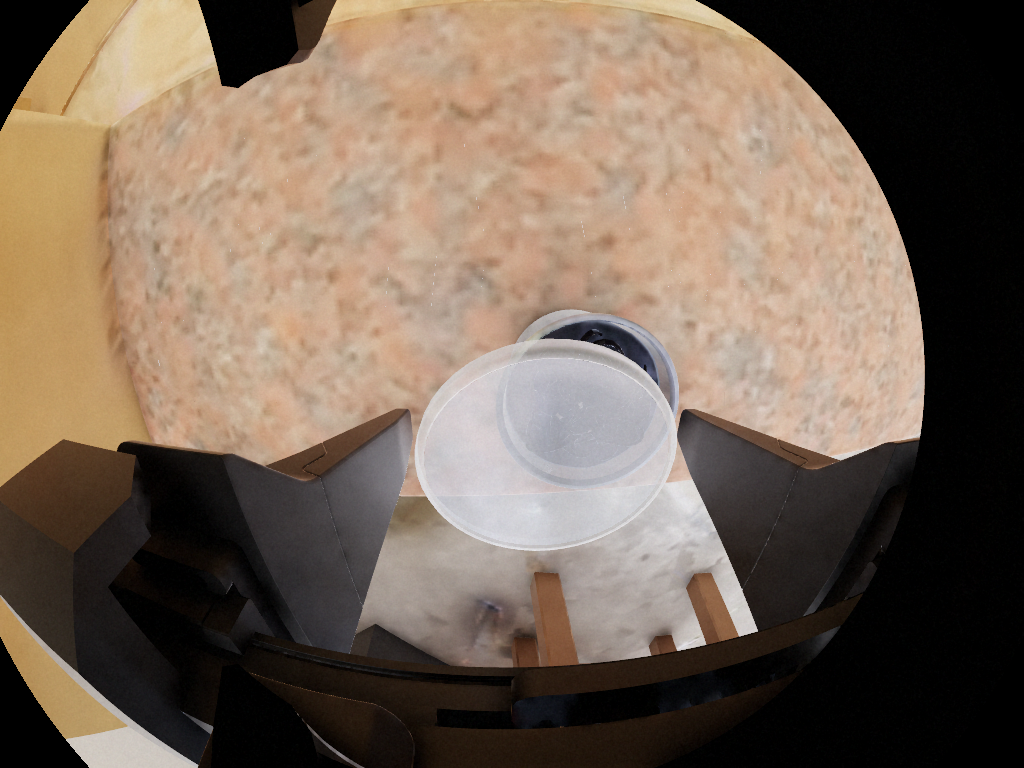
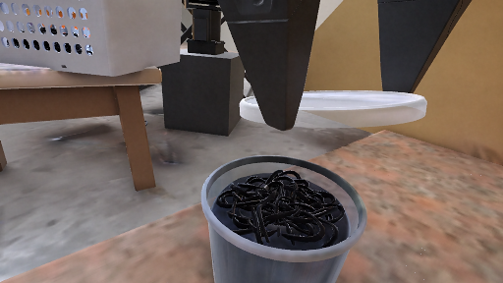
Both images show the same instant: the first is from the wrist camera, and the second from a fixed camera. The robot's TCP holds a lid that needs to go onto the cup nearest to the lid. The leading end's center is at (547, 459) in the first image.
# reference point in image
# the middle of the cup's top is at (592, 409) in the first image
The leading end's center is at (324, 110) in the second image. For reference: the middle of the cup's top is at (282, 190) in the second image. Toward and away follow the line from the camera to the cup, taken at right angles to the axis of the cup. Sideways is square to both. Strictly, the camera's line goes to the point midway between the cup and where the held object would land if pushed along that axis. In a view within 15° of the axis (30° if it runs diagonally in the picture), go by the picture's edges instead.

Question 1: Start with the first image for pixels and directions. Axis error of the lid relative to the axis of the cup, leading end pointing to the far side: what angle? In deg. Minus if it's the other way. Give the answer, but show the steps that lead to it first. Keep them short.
Leading end at (547, 459)
10 mm back along its center line: (550, 481)
If it were straight, that would be at (551, 476)
The difference has a component of 4.8 px to the far side
At about 2.81 px/mm, that's 4.8 / 2.81 = 1.7 mm
Its tail end leans asin(1.7 / 10) = 10° that way, so its leading end points to the near side
=> -10
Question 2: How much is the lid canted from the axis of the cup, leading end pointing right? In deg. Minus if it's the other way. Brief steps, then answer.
Leading end at (547, 459)
10 mm back along its center line: (550, 481)
If it were straight, that would be at (551, 476)
The difference has a component of 2.6 px left
At about 3.38 px/mm, that's 2.6 / 3.38 = 0.8 mm
Its tail end leans asin(0.8 / 10) = 5° that way, so its leading end points right
=> 5
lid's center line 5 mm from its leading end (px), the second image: (324, 99)
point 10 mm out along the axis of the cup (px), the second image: (284, 173)
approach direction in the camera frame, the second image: [-0.07, 0.91, 0.40]
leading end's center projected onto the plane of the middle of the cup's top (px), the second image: (311, 177)
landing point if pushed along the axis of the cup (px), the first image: (537, 411)
